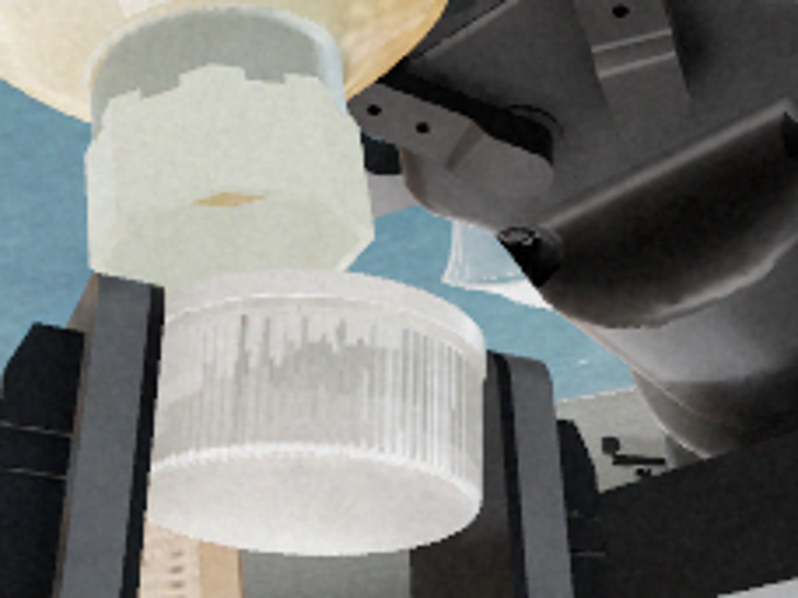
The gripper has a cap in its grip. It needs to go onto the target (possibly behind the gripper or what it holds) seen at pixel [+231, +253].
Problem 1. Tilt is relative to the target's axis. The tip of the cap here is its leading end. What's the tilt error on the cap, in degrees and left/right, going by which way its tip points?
8° right
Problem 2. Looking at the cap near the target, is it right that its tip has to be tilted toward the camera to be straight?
Yes
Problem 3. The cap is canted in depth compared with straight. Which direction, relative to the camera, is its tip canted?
Away from the camera
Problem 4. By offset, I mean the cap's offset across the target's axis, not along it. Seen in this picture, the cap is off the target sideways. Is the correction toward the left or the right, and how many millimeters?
Toward the left, 7.4 mm
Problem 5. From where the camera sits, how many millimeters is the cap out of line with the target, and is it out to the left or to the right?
7.4 mm, to the right
